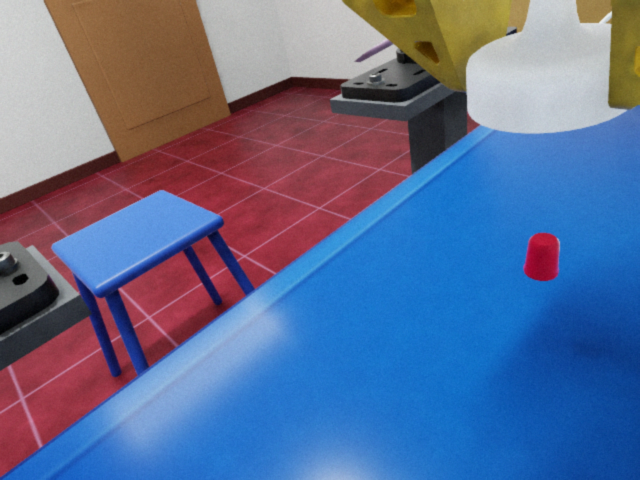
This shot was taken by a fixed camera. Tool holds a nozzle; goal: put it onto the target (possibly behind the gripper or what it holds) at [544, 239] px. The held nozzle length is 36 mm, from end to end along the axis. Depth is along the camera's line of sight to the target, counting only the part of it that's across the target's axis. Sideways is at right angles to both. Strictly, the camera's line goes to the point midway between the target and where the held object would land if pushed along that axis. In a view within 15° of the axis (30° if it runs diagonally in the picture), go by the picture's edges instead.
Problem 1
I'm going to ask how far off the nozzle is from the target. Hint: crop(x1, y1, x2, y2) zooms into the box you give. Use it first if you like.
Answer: crop(310, 0, 640, 330)
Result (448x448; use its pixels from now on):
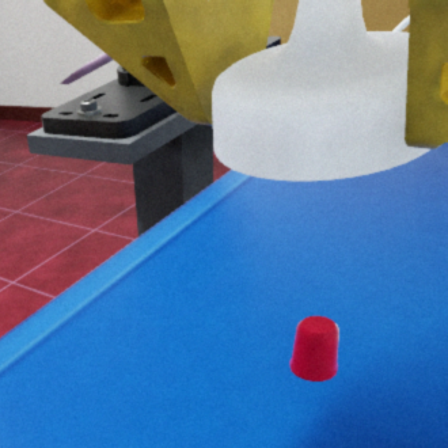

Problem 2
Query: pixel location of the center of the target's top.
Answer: [318, 324]

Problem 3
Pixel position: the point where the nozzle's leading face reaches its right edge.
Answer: [443, 128]

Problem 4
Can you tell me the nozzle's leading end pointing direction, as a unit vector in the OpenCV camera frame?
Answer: [0.24, 0.79, 0.57]

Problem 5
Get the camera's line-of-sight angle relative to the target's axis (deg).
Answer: 56 degrees

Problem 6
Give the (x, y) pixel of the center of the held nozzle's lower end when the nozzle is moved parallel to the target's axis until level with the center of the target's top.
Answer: [302, 318]

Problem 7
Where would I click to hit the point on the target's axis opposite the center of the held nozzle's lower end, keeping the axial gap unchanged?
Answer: [339, 139]

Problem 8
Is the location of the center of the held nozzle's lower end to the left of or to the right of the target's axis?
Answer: Left

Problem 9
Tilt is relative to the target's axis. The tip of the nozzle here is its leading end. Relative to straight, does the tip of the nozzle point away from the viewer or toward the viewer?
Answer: away

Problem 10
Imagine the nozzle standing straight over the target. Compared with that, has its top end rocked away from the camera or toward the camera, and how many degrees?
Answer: Toward the camera, 3 degrees.

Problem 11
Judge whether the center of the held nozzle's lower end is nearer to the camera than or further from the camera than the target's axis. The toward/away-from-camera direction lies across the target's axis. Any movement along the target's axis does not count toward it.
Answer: Further
